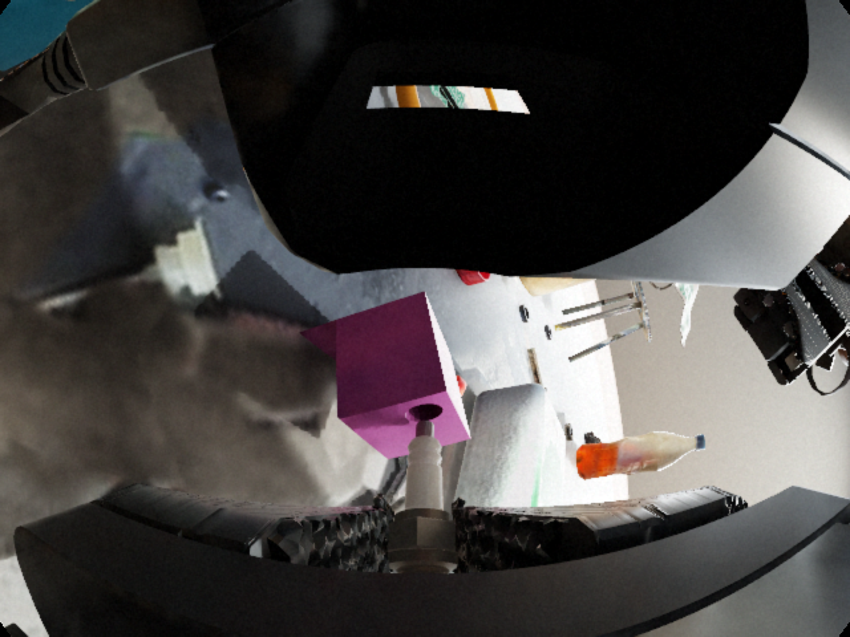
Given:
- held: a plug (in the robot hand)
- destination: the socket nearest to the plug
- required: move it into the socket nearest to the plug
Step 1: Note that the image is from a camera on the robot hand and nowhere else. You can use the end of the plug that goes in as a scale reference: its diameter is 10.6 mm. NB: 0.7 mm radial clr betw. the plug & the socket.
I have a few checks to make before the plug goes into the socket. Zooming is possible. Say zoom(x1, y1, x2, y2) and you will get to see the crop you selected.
zoom(360, 370, 540, 550)
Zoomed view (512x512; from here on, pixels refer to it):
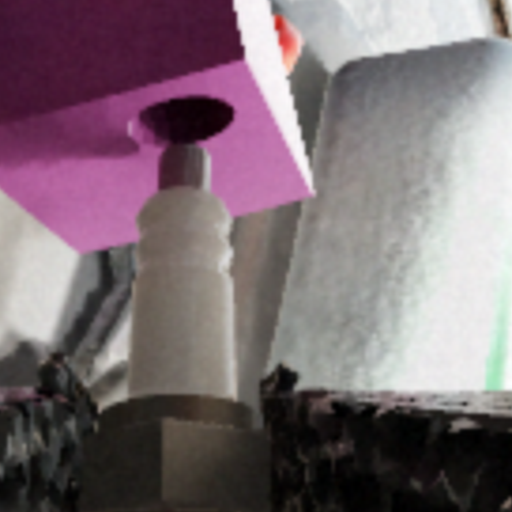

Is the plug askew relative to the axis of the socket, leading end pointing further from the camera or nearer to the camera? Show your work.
If it were straight, the plug would be seen about 65° from end-on
It's seen about 56° from end-on
Its rear end leans 65 - 56 = 9° nearer to the camera, so its leading end points further from the camera
Answer: further

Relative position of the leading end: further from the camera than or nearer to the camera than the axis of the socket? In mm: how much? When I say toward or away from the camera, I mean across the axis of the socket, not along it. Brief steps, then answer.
Leading end at (184, 154), socket at (181, 122)
Gap along the axis ≈ 1.9 mm
Pushed straight in, it lands at (182, 140)
Its miss has a component of 17.3 px further from the camera
Scale that way ≈ 3.87 px/mm
Offset = 17.3 / 3.87 = 4.5 mm
Answer: further, 4.5 mm
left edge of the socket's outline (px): (127, 131)
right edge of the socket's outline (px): (235, 113)
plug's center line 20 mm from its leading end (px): (182, 313)
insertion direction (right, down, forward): [-0.15, -0.73, 0.66]
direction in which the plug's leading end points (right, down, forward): [0.01, -0.64, 0.77]
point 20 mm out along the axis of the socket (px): (211, 292)
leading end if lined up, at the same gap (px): (184, 137)
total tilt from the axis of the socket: 13°
